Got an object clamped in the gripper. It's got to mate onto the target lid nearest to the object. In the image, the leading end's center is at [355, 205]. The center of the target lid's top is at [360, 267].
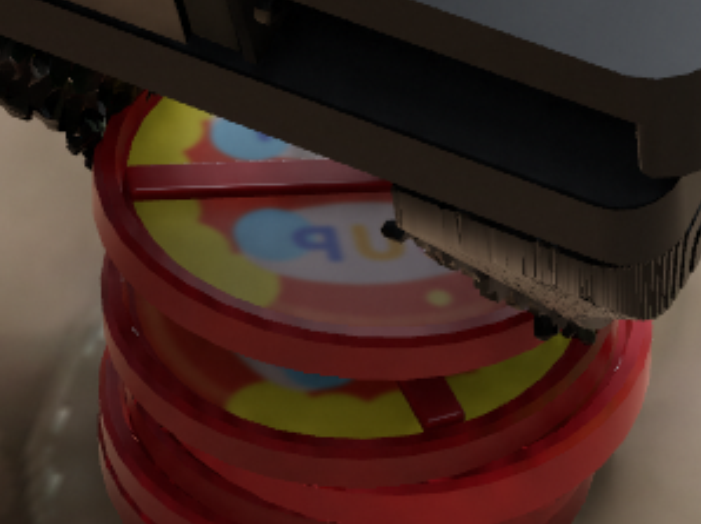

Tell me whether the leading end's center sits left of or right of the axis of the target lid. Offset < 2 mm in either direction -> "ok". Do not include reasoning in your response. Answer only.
ok
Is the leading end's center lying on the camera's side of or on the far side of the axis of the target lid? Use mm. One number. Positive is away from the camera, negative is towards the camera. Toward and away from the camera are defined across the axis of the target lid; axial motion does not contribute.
0.3
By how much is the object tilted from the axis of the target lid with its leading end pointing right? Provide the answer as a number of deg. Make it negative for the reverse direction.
-5.8
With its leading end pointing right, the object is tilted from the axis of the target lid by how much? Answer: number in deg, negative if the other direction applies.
-5.8
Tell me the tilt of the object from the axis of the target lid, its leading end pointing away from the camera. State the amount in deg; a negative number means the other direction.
-3.1
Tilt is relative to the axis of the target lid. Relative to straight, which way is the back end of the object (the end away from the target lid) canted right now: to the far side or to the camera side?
Far side
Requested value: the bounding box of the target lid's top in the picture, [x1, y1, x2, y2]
[100, 103, 619, 455]
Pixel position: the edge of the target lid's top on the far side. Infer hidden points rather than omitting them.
[357, 101]
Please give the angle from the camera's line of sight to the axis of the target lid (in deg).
47.6°
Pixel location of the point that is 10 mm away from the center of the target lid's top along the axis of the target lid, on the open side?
[359, 189]
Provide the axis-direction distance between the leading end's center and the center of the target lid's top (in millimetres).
7.8 mm
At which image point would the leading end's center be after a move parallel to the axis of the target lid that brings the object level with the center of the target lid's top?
[356, 265]
